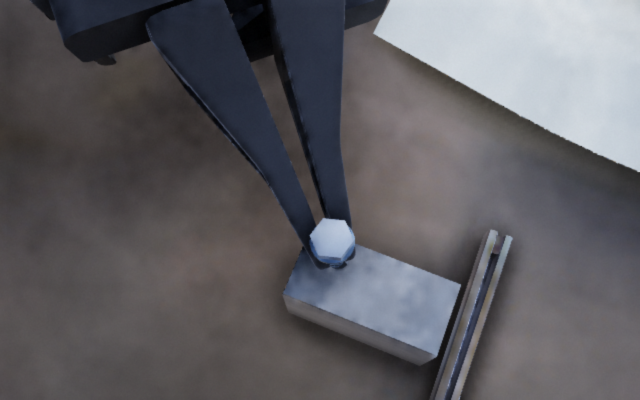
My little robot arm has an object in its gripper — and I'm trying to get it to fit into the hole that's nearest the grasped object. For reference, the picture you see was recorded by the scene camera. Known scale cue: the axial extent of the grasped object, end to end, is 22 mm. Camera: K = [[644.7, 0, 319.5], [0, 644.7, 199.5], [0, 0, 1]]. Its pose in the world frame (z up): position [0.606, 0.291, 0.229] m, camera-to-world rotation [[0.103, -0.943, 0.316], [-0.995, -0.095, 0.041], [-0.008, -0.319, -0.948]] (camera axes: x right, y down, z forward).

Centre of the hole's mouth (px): (338, 258)
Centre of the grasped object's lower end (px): (334, 258)
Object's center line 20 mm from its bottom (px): (332, 239)
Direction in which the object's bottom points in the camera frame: [0.05, 0.33, 0.94]
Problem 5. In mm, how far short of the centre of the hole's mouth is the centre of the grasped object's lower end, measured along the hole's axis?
Hard to tell from nearly end-on: about 1 to 21 mm. A look from the side would help.
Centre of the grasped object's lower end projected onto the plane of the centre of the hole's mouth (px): (334, 266)
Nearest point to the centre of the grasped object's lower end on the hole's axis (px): (338, 249)
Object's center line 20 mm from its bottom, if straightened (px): (335, 240)
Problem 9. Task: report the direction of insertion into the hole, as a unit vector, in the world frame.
[0.00, 0.00, -1.00]
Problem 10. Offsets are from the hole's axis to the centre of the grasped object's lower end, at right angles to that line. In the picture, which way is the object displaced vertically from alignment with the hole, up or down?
Down
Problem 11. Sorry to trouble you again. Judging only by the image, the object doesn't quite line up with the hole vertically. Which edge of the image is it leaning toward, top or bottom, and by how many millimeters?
Bottom, 2.5 mm
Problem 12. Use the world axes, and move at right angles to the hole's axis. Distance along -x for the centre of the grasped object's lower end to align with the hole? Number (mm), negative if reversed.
-2.6
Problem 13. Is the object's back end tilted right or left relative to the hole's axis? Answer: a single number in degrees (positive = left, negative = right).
3
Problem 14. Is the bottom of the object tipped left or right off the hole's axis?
Right
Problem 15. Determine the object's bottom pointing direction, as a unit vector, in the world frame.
[0.00, -0.05, -1.00]
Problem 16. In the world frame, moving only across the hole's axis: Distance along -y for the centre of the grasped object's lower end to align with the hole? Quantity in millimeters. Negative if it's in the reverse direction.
1.0
